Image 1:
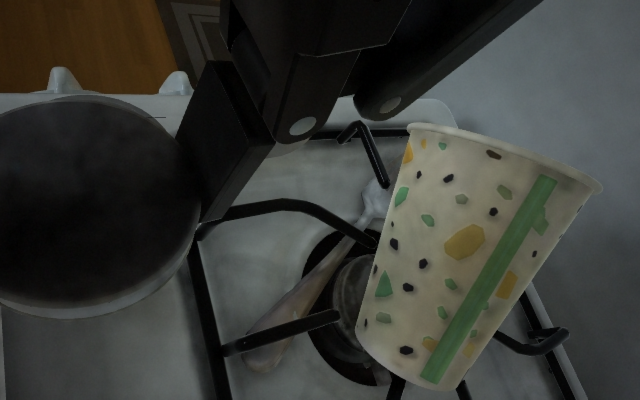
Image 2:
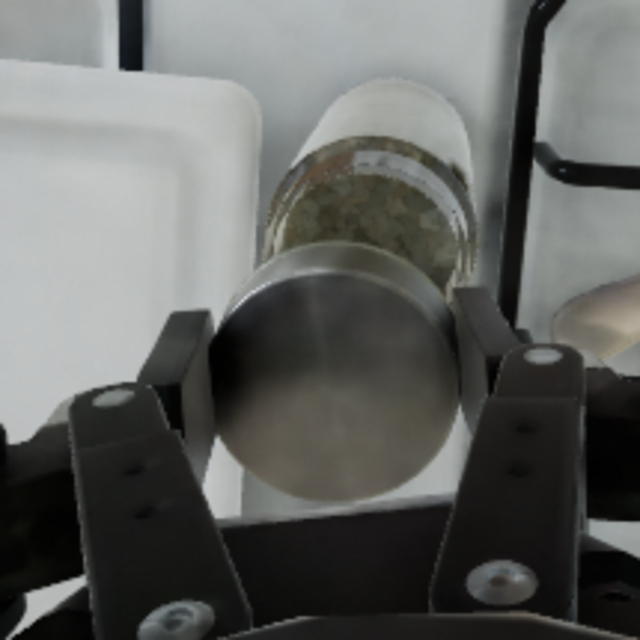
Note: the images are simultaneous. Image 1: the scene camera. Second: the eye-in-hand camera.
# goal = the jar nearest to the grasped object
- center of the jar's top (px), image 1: [97, 158]
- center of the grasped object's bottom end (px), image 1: [89, 216]
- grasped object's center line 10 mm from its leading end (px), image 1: [86, 199]
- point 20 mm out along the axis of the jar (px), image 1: [92, 111]
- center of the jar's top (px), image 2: [366, 264]
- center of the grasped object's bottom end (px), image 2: [340, 355]
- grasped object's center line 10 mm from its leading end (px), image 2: [333, 380]
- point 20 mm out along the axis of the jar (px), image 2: [356, 307]
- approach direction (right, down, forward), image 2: [0.01, -0.21, 0.98]
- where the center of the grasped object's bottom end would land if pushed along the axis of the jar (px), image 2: [342, 346]
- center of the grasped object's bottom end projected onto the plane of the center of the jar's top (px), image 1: [90, 222]

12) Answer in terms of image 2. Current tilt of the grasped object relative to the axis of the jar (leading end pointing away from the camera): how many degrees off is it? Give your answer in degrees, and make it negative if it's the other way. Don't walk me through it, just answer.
0

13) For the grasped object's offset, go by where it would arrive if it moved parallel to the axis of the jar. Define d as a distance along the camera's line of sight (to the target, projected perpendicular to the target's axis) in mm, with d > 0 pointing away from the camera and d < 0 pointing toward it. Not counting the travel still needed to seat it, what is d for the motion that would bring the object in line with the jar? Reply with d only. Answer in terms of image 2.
-17

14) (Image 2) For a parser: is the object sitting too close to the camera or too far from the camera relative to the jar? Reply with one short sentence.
It is too far from the camera.

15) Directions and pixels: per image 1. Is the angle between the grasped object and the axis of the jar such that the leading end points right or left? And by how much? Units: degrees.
1° right
